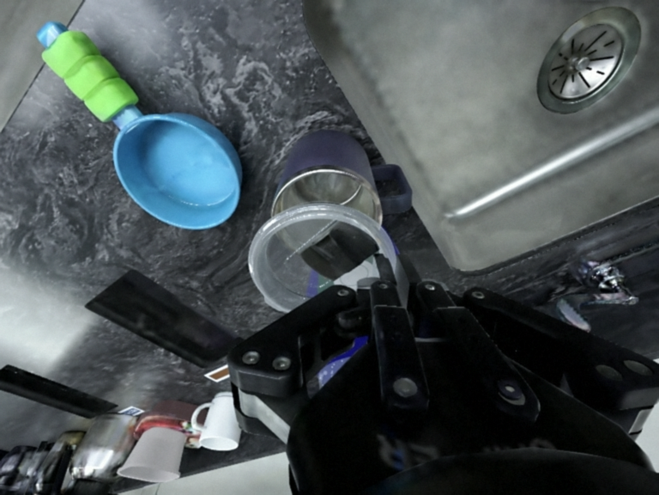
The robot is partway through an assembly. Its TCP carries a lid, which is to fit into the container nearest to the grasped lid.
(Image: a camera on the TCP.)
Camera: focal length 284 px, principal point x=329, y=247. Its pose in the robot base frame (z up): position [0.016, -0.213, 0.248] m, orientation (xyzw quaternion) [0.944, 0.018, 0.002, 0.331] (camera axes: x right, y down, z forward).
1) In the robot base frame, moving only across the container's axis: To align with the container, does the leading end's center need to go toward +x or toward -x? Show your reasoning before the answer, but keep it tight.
Move to the right ≈ 1.8 mm, along [1.00, 0.00, 0.00]
Move further from the camera ≈ 8.8 mm, along [0.00, -1.00, 0.00]
x: 1.8 × 1.0 + 8.8 × 0.0 = 1.8 mm
Answer: +x
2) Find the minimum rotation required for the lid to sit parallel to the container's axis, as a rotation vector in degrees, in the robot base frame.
[2, 0, 0]
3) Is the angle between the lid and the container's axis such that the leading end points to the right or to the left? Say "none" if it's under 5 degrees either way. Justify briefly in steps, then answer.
Leading end at x=323, y=254
10 mm back along its center line: x=322, y=264
If it were straight, that would be at x=322, y=265
The difference has a component of 0.0 px to the left
At about 1.61 px/mm, that's 0.0 / 1.61 = 0.0 mm
Its rear end leans asin(0.0 / 10) = 0° that way
Answer: none
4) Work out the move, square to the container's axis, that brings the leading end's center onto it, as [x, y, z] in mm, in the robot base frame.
[1.8, -8.8, 0.0]
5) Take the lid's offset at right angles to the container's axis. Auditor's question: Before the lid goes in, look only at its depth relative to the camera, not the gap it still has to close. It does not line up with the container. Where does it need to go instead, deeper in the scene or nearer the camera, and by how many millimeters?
Deeper in the scene, 8.8 mm
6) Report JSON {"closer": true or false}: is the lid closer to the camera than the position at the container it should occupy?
{"closer": true}
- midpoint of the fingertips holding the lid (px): x=389, y=269
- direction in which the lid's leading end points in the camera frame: [0.01, -0.60, 0.80]
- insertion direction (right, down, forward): [0.01, -0.62, 0.78]
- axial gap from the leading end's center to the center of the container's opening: 51.6 mm
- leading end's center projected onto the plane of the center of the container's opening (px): x=324, y=212
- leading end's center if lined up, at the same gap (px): x=325, y=265
